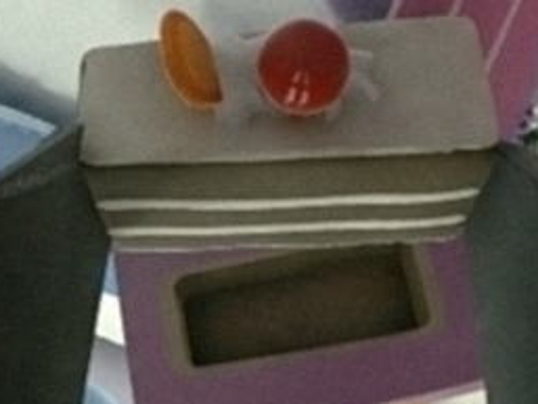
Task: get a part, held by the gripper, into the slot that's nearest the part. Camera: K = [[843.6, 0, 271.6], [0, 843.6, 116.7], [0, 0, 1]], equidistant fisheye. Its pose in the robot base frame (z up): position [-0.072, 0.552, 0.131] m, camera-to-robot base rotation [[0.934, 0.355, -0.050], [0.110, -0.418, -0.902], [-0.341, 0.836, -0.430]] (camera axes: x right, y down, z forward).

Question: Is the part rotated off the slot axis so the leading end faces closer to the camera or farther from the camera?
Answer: Closer
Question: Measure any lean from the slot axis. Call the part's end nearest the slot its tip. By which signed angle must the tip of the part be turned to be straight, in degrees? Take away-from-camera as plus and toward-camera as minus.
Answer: +3°
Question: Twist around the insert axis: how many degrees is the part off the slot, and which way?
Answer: 8°, clockwise
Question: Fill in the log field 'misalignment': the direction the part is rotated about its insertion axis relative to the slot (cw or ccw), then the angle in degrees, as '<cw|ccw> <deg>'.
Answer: cw 8
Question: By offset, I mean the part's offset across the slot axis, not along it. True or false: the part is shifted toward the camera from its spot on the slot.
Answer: False
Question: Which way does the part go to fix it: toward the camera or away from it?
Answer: Toward the camera, 2 mm.
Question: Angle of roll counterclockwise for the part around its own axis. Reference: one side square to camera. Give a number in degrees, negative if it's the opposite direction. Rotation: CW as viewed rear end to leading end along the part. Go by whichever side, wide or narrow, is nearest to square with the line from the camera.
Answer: +6
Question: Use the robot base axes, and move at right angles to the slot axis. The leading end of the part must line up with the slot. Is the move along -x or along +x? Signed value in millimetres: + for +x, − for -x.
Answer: +5
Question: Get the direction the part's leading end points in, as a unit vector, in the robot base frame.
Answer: [0.13, -0.99, 0.06]
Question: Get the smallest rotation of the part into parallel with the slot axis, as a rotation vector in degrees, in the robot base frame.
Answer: [3, 0, 0]
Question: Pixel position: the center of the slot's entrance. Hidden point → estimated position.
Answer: [301, 301]
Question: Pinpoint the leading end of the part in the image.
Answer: [281, 188]
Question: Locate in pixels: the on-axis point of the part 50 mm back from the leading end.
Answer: [287, 30]
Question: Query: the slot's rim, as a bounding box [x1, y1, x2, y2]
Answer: [170, 227, 433, 375]
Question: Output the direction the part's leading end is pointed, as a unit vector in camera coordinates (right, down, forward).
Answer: [-0.01, 0.51, 0.86]
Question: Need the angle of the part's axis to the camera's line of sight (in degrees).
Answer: 26°
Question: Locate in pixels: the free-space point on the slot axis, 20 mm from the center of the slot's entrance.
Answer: [302, 280]
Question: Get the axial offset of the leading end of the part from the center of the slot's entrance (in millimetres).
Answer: 75 mm
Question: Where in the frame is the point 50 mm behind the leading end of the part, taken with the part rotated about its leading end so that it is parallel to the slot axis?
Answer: [278, 46]
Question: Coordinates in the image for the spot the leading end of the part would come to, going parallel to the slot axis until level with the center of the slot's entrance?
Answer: [283, 294]
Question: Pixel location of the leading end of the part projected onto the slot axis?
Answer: [306, 197]
